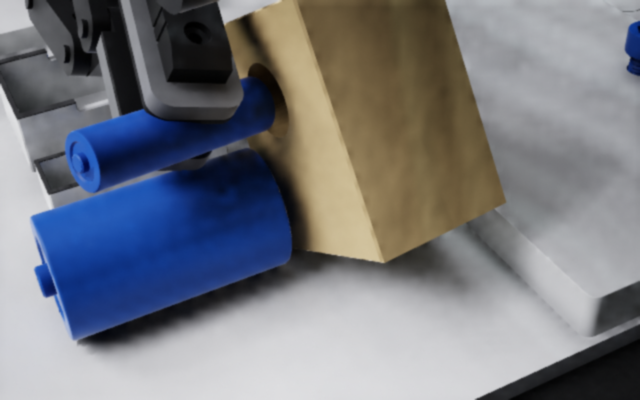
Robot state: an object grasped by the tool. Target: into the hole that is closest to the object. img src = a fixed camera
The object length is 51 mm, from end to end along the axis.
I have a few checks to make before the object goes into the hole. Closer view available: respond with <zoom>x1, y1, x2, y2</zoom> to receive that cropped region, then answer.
<zoom>80, 0, 370, 290</zoom>
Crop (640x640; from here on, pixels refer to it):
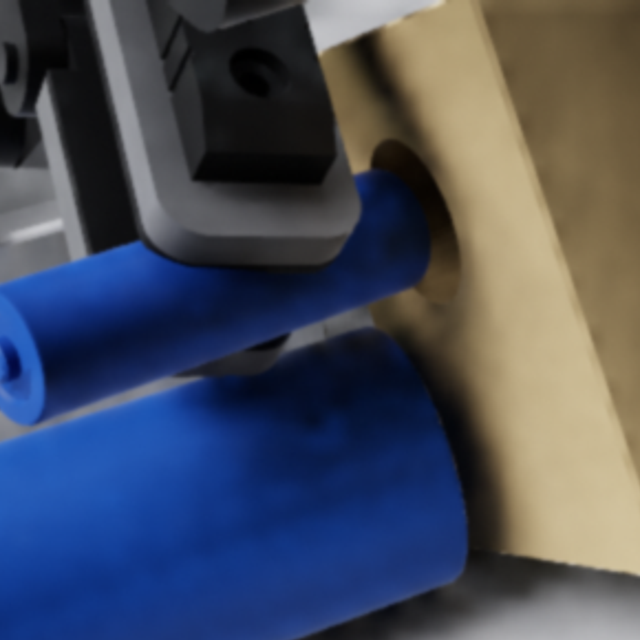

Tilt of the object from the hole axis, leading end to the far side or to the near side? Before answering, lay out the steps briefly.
If it were straight, the object would be seen about 67° from end-on
It's seen about 53° from end-on
Its rear end leans 67 - 53 = 14° to the near side, so its leading end points to the far side
Answer: far side

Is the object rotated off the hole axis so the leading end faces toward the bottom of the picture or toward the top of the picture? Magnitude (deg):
2° down

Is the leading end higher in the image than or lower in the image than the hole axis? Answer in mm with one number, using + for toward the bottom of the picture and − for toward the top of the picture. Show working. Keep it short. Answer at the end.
Leading end at (393, 228), hole at (413, 222)
Gap along the axis ≈ 2.8 mm
Pushed straight in, it lands at (414, 220)
Its miss has a component of 1.7 px toward the top of the picture
Scale that way ≈ 8.92 px/mm
Offset = 1.7 / 8.92 = 0.2 mm
Answer: -0.2
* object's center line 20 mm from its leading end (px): (250, 276)
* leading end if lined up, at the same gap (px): (392, 230)
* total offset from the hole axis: 0.4 mm
